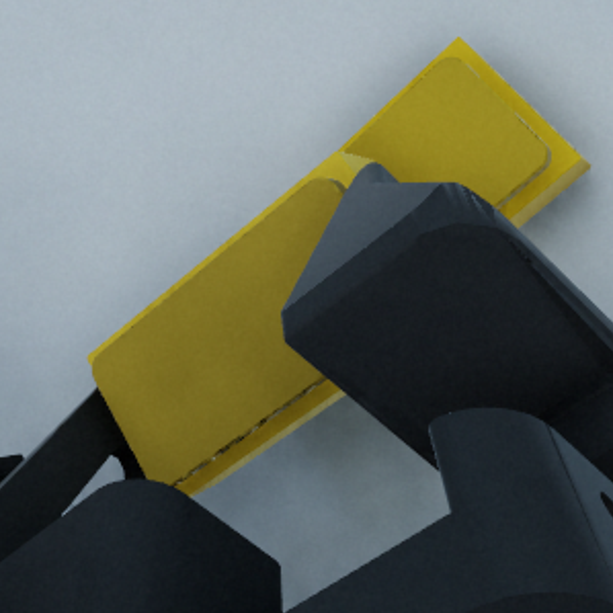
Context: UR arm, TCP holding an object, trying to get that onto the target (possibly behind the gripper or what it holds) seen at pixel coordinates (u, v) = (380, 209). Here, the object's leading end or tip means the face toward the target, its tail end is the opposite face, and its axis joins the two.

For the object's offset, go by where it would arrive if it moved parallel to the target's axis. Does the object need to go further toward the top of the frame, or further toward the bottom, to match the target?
Further toward the top
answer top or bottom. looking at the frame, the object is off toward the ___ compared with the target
bottom
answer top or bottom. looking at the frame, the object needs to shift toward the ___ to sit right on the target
top
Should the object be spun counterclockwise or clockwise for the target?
Counterclockwise
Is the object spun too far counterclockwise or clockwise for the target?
Clockwise
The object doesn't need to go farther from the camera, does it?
No, it doesn't.
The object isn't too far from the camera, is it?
Yes, it is.
